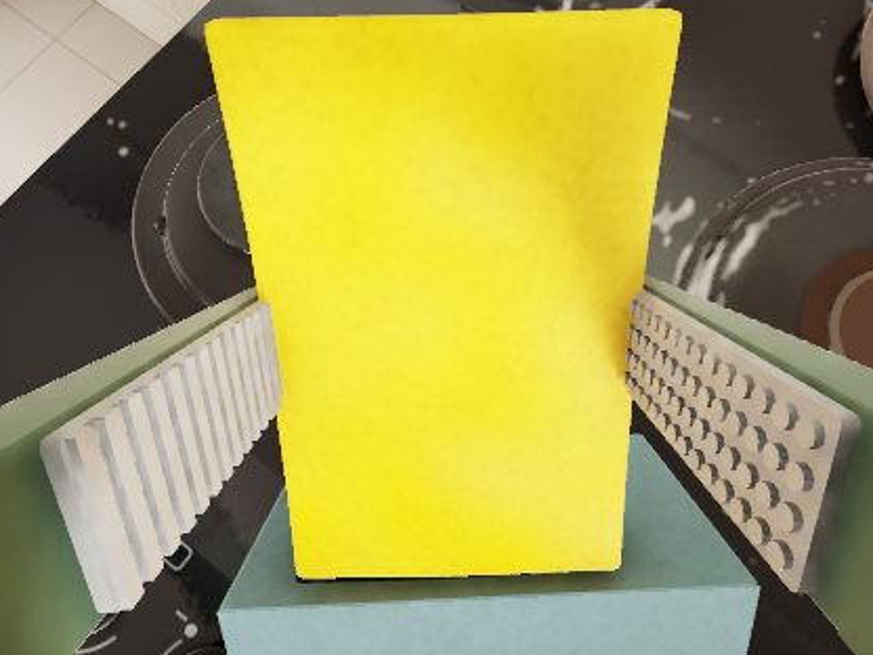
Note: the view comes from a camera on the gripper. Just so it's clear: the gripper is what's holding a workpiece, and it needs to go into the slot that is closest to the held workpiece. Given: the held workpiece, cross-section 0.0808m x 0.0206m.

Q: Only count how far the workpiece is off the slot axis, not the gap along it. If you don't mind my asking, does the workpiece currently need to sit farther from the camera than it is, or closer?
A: farther
